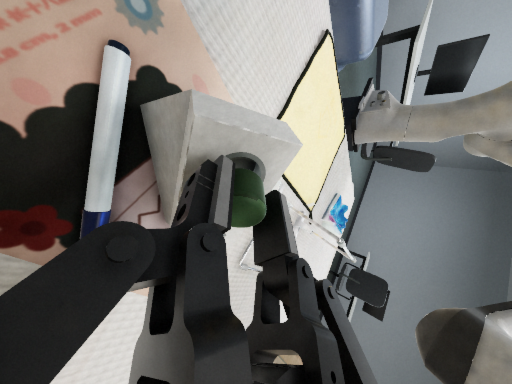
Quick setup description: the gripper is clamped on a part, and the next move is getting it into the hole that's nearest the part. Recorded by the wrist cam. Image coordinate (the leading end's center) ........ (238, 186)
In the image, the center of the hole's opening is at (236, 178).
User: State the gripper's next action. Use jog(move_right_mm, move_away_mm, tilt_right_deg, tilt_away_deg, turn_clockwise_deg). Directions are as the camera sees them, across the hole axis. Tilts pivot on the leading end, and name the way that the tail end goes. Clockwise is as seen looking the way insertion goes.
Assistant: jog(0.5, -1.5, 12, 3, 0)
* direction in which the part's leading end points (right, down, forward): [-0.05, -0.76, 0.65]
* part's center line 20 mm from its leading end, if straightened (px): (245, 215)
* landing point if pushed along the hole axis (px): (236, 180)
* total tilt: 12 degrees
